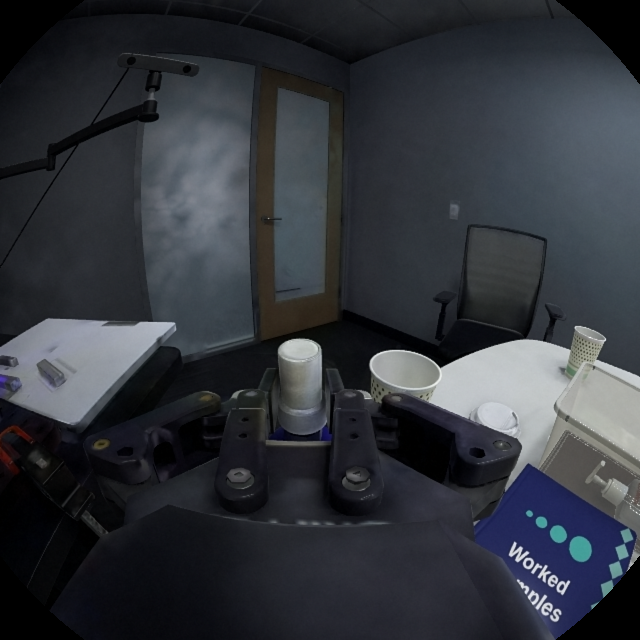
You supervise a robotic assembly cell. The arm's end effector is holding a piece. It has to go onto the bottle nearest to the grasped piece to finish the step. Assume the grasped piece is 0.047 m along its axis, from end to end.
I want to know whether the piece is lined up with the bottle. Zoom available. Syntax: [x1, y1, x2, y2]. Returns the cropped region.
[210, 310, 380, 480]
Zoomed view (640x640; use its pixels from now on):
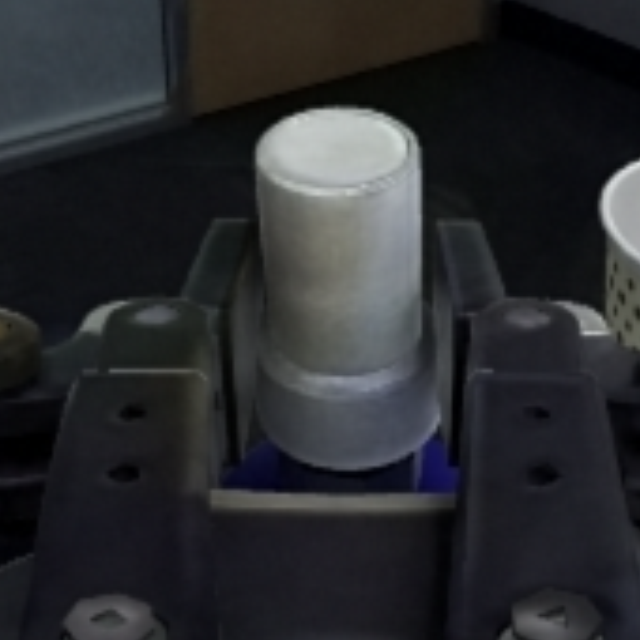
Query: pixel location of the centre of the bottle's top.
(350, 429)
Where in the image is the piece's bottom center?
(349, 402)
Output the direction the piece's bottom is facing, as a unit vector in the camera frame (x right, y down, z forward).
[0.00, 0.90, 0.43]
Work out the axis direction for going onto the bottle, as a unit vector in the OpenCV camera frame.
[-0.02, 0.94, 0.35]
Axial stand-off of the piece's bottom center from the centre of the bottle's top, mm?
5.6 mm
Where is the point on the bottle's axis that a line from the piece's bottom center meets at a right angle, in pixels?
(350, 403)
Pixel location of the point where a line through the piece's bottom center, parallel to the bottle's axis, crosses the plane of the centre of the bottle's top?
(350, 428)
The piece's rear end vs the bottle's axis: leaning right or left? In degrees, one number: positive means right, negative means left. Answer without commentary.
-1
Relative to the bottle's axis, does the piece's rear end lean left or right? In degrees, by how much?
1° left
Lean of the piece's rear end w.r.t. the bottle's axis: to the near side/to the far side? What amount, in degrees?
5° to the near side
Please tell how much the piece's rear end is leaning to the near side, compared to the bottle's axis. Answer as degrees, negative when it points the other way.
5
